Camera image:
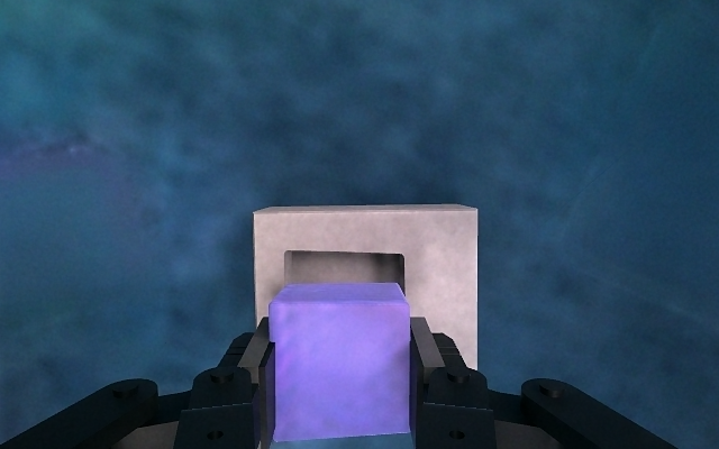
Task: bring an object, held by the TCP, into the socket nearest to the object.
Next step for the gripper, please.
Move the object 5.6 mm toward the top of the picture. Then guide it straight in.
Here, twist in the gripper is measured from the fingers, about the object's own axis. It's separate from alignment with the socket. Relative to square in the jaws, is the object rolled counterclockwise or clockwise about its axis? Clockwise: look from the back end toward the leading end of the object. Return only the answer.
counterclockwise
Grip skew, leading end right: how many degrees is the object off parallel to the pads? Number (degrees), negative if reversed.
0
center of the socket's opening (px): (344, 308)
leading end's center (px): (344, 335)
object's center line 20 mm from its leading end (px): (343, 353)
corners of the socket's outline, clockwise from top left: (281, 251), (405, 249), (406, 365), (285, 367)
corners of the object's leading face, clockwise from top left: (283, 284), (399, 278), (404, 386), (289, 392)
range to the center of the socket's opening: 18.3 cm
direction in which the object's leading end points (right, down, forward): [-0.01, -0.05, 1.00]
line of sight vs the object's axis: 15°
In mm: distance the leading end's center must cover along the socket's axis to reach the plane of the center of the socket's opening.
Hard to tell from nearly end-on: about 0 to 18 mm. A side view would help.
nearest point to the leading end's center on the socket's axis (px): (343, 318)
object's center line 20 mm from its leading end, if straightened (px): (342, 355)
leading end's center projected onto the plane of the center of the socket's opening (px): (345, 324)
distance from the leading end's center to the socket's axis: 5.6 mm
